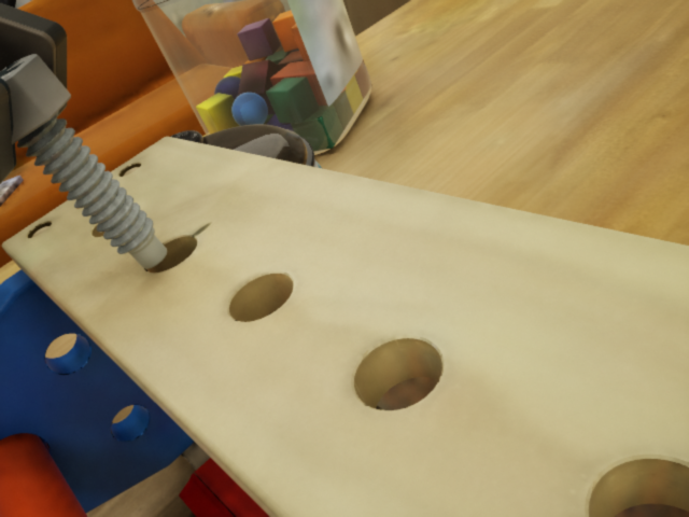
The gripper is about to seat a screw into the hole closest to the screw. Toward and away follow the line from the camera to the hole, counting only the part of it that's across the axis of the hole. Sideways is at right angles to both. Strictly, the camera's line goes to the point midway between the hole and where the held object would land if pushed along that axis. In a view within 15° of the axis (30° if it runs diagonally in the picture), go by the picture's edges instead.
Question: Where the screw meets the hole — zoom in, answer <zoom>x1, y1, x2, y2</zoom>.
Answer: <zoom>10, 110, 260, 360</zoom>
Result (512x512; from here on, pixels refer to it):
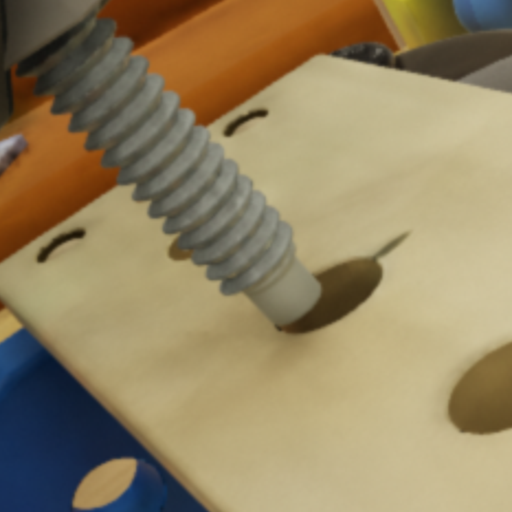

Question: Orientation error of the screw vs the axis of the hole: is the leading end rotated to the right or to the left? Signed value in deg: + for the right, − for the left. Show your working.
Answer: Leading end at (298, 306)
30 mm back along its center line: (122, 111)
If it were straight, that would be at (152, 93)
The difference has a component of 34.9 px to the left
At about 9.75 px/mm, that's 34.9 / 9.75 = 3.6 mm
Its top leans asin(3.6 / 30) = 7° that way, so its leading end points to the right
=> 7

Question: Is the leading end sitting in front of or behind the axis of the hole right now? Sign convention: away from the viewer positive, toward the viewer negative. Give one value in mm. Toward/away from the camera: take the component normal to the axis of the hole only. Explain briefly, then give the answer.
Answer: Leading end at (298, 306), hole at (329, 293)
Gap along the axis ≈ 2.0 mm
Pushed straight in, it lands at (306, 318)
Its miss has a component of 9.3 px toward the viewer
Scale that way ≈ 3.57 px/mm
Offset = 9.3 / 3.57 = 2.6 mm
=> -2.6
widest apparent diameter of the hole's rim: 119 px
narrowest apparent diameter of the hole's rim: 50 px
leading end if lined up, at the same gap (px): (320, 281)
